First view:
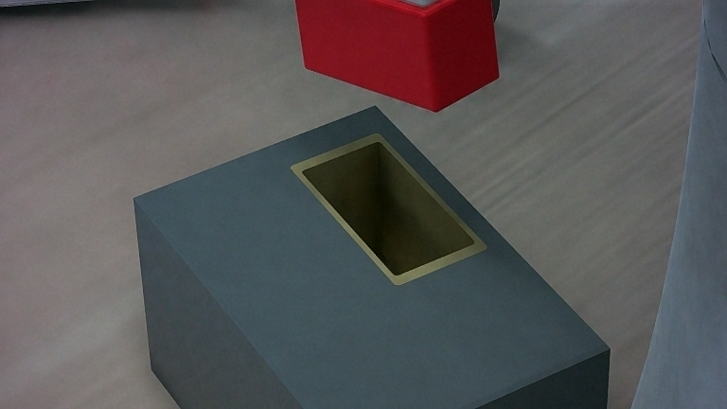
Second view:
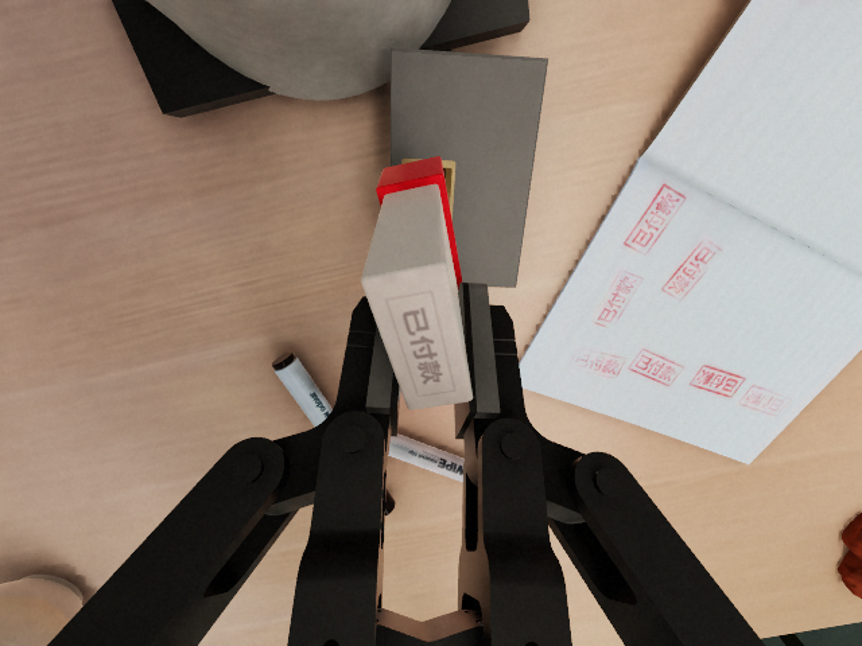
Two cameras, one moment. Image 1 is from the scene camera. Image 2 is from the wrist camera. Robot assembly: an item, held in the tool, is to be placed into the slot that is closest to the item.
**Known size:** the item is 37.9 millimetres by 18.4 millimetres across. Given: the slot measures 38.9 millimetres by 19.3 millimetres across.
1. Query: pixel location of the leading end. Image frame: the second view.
(424, 220)

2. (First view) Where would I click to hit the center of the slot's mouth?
(386, 206)

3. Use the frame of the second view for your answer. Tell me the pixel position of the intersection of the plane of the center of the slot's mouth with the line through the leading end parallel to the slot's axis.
(421, 209)

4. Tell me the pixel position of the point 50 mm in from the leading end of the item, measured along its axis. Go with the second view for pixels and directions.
(424, 302)

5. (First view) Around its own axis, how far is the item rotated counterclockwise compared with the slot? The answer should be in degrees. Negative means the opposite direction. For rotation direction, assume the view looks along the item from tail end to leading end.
14

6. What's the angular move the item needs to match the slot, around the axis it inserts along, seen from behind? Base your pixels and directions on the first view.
14 degrees clockwise

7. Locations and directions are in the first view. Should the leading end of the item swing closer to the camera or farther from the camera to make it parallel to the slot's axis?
farther

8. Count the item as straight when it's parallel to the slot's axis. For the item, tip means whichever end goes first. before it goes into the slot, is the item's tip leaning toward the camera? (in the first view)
yes

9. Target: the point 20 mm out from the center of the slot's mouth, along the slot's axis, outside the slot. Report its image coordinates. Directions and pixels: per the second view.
(428, 222)

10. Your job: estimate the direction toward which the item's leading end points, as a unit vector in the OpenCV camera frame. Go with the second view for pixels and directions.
[-0.01, -0.60, 0.80]

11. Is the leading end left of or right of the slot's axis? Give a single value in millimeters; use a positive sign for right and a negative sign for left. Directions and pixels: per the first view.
3

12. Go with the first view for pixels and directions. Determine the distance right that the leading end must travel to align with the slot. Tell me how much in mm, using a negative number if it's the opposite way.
-3

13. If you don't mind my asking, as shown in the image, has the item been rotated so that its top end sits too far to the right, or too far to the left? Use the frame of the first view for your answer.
Its top end sits 6° too far to the left.

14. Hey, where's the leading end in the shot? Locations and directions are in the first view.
(400, 74)

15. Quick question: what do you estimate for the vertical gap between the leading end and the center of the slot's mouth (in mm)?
36 mm

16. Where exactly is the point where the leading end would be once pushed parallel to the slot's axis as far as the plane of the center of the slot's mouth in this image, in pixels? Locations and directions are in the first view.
(402, 210)

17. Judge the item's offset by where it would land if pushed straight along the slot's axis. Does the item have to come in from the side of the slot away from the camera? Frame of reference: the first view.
No

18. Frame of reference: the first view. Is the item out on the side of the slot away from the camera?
No

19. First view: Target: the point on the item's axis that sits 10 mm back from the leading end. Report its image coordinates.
(395, 28)

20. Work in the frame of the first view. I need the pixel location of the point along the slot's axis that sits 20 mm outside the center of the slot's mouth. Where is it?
(385, 131)

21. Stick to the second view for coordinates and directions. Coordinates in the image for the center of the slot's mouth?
(426, 216)

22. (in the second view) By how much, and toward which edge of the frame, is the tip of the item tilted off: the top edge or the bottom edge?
14° toward the top edge

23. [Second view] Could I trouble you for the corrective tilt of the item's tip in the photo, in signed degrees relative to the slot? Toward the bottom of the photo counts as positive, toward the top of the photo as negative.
+14°
